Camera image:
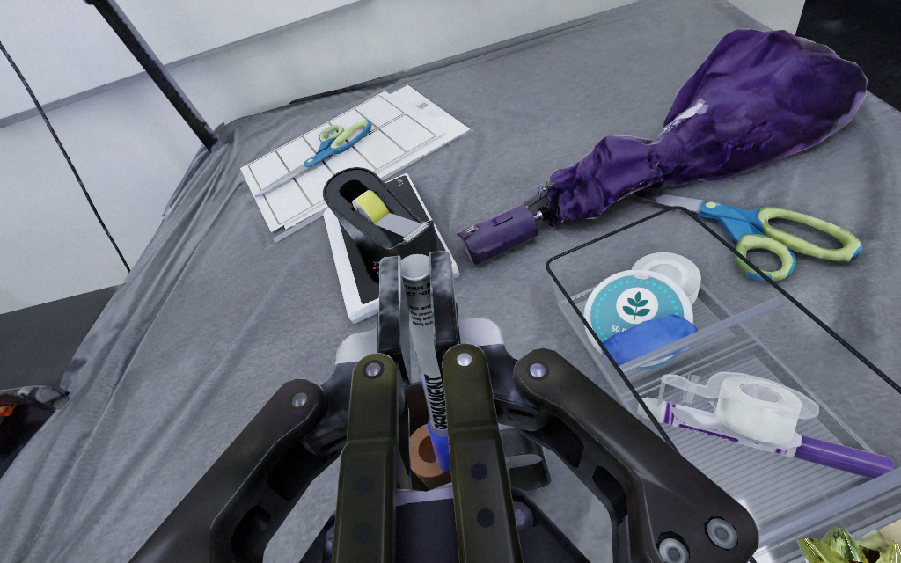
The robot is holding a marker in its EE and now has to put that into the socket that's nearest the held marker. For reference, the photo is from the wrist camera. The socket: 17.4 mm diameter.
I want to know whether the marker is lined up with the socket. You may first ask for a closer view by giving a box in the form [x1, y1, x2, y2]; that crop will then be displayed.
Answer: [390, 390, 510, 510]
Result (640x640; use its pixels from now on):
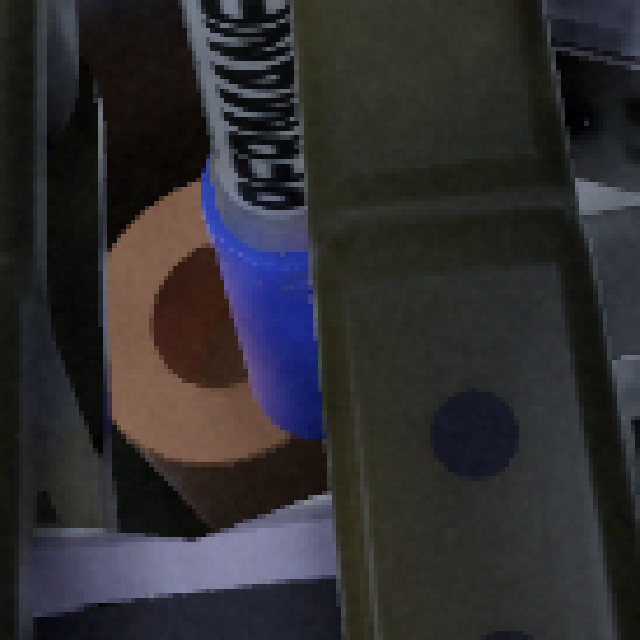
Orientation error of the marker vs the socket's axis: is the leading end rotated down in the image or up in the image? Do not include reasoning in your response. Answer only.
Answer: down
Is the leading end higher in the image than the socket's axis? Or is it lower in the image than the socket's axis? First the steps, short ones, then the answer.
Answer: Leading end at [318, 371], socket at [222, 312]
Gap along the axis ≈ 3.2 mm
Pushed straight in, it lands at [326, 381]
Its miss has a component of 78.6 px down in the image
Scale that way ≈ 8.65 px/mm
Offset = 78.6 / 8.65 = 9.1 mm
Answer: lower
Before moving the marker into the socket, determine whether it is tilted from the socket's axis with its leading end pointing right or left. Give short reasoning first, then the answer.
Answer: Leading end at [318, 371]
50 mm back along its center line: [283, 171]
If it were straight, that would be at [190, 192]
The difference has a component of 90.8 px right
At about 9.84 px/mm, that's 90.8 / 9.84 = 9.2 mm
Its top leans asin(9.2 / 50) = 11° that way, so its leading end points left
Answer: left
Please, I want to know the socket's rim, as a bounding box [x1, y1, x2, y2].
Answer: [151, 240, 293, 388]
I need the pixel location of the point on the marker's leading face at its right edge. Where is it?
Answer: [387, 370]
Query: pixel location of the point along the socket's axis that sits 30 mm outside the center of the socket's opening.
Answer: [144, 210]
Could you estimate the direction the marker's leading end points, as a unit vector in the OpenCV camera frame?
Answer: [0.07, 0.68, 0.73]
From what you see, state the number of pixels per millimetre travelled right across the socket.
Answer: 8.2
